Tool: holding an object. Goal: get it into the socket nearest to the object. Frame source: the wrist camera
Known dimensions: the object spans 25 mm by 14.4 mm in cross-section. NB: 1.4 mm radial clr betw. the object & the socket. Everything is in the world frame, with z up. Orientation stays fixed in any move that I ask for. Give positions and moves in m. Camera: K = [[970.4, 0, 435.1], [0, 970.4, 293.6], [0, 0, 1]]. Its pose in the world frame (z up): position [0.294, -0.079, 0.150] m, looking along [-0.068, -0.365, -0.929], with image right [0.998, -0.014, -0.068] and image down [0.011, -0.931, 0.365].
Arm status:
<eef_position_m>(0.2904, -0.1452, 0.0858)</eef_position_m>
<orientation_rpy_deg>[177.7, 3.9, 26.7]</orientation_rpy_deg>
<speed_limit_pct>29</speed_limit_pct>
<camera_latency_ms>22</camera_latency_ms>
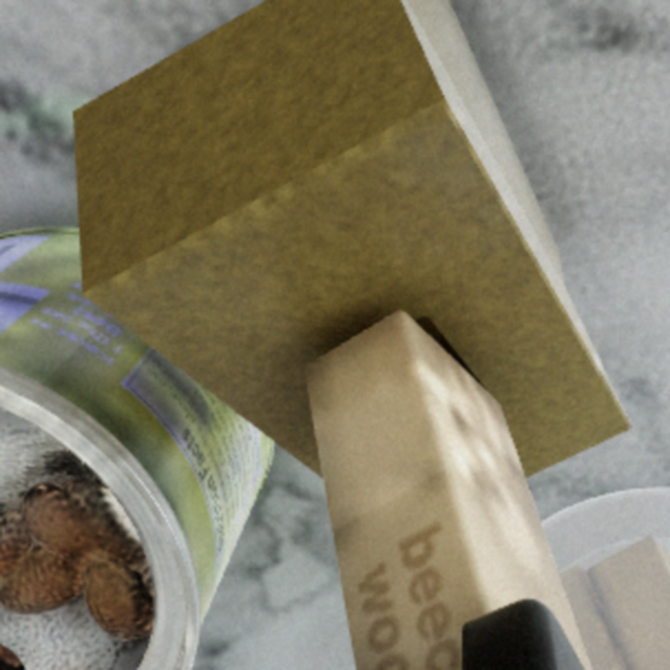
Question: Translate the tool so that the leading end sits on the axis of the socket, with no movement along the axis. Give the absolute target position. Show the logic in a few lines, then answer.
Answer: Now at (0.2904, -0.1452, 0.0858)
Move by (0.0008, -0.0060, -0.0036)
x: 0.2904 + 0.0008 = 0.2912
y: -0.1452 - 0.0060 = -0.1512
z: 0.0858 - 0.0036 = 0.0822
Answer: (0.2912, -0.1512, 0.0822)
